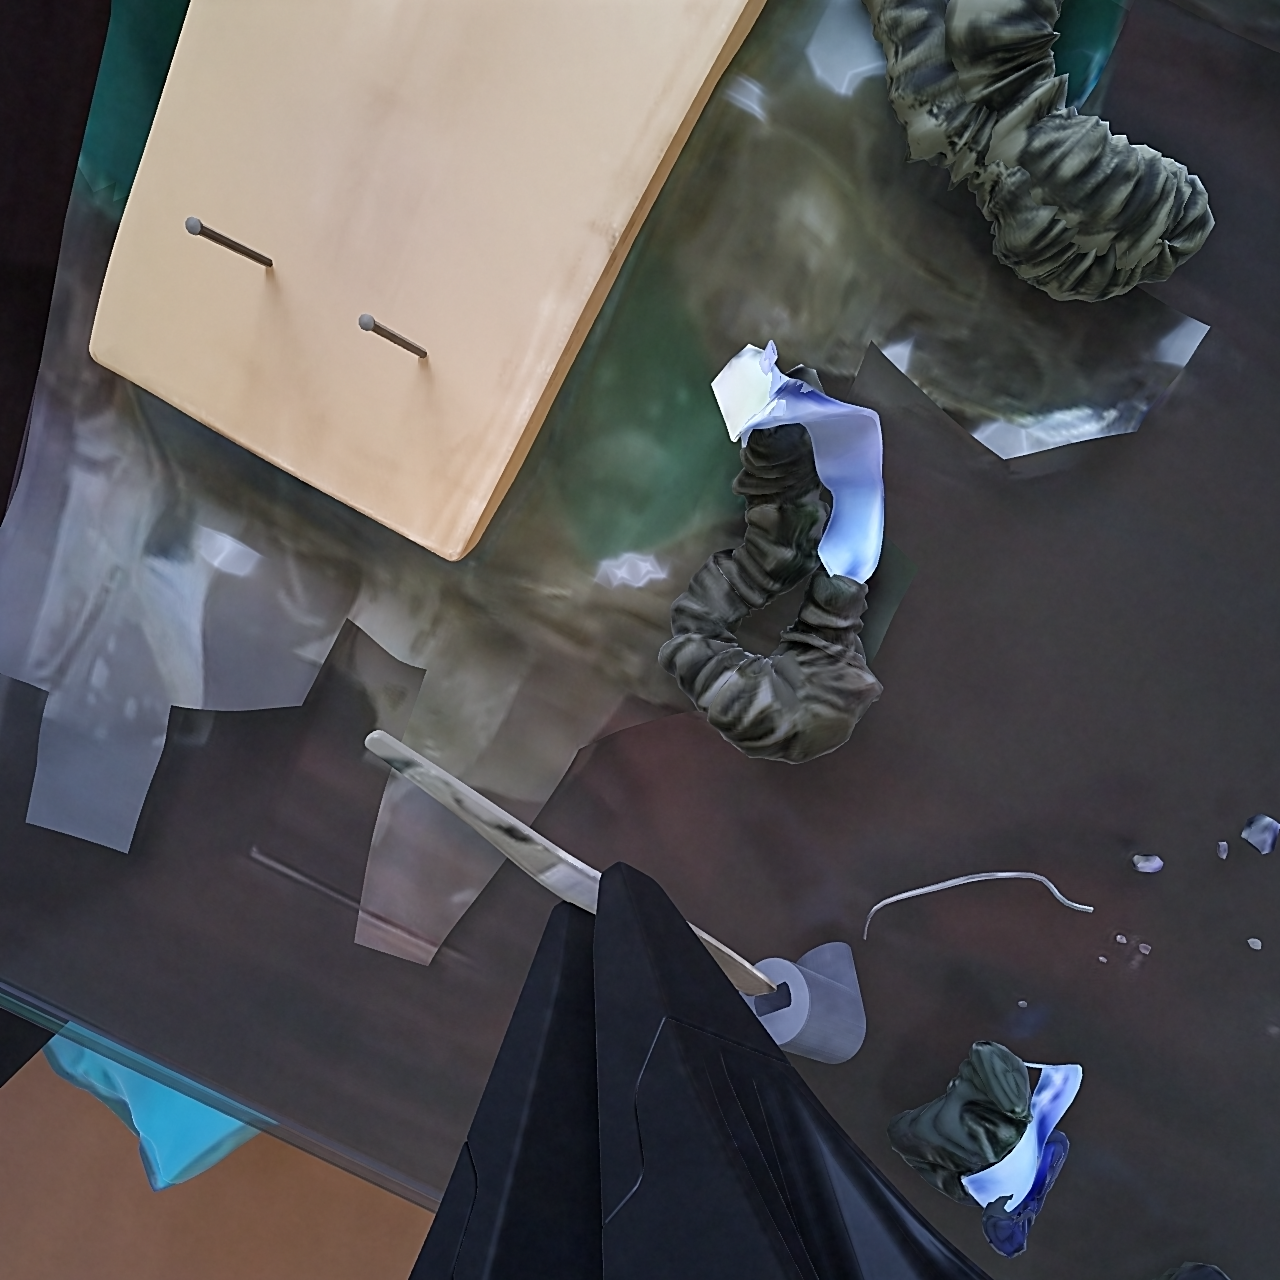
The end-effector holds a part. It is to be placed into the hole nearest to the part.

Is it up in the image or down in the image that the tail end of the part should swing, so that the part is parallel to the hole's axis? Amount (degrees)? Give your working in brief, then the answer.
Leading end at (766, 992)
50 mm back along its center line: (597, 885)
If it were straight, that would be at (601, 928)
The difference has a component of 40.1 px up in the image
At about 6.78 px/mm, that's 40.1 / 6.78 = 5.9 mm
Its tail end leans asin(5.9 / 50) = 7° that way, so its leading end points down in the image
=> Down, 7 degrees
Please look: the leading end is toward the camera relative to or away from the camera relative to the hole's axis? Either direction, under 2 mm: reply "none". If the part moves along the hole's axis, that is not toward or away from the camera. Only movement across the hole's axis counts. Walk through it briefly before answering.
Leading end at (766, 992), hole at (772, 1000)
Gap along the axis ≈ 12.5 mm
Pushed straight in, it lands at (797, 1003)
Its miss has a component of 25.6 px toward the camera
Scale that way ≈ 4.43 px/mm
Offset = 25.6 / 4.43 = 5.8 mm
=> Toward
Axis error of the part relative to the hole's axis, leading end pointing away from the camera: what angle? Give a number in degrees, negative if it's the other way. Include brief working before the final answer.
Leading end at (766, 992)
50 mm back along its center line: (597, 885)
If it were straight, that would be at (601, 928)
The difference has a component of 19.9 px away from the camera
At about 4.66 px/mm, that's 19.9 / 4.66 = 4.3 mm
Its tail end leans asin(4.3 / 50) = 5° that way, so its leading end points toward the camera
=> -5
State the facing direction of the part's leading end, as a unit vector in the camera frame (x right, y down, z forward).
[0.62, 0.58, 0.53]
